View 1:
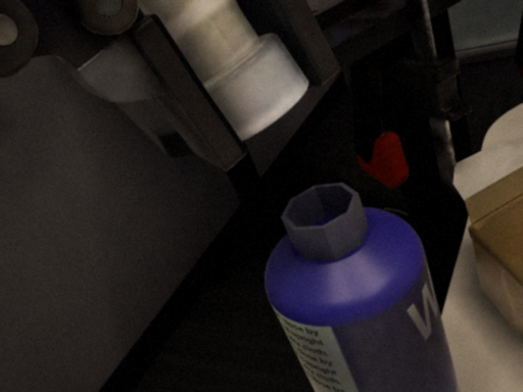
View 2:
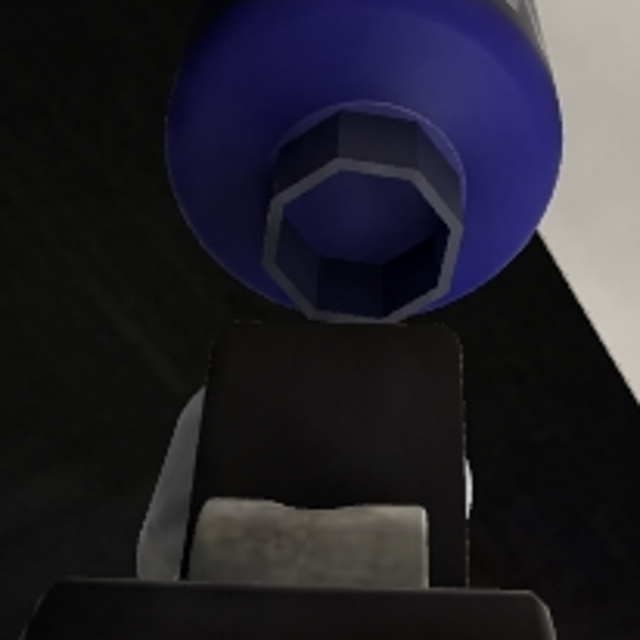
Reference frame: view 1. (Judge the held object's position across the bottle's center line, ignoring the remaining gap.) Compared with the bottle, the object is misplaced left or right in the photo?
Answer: Left
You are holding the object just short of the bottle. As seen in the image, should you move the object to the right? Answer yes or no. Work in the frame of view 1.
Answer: Yes
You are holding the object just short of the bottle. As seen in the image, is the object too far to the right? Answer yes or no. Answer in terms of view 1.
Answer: No
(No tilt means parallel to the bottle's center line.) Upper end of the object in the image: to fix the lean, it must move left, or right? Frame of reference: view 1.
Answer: right
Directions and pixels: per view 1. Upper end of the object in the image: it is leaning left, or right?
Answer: left
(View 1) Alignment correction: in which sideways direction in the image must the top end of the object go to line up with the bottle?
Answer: Right
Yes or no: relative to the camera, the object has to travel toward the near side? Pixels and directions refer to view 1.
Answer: Yes
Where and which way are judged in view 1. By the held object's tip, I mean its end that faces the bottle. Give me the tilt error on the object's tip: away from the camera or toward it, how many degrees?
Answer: Toward the camera, 5°
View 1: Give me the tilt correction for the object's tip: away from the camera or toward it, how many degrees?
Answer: Away from the camera, 5°
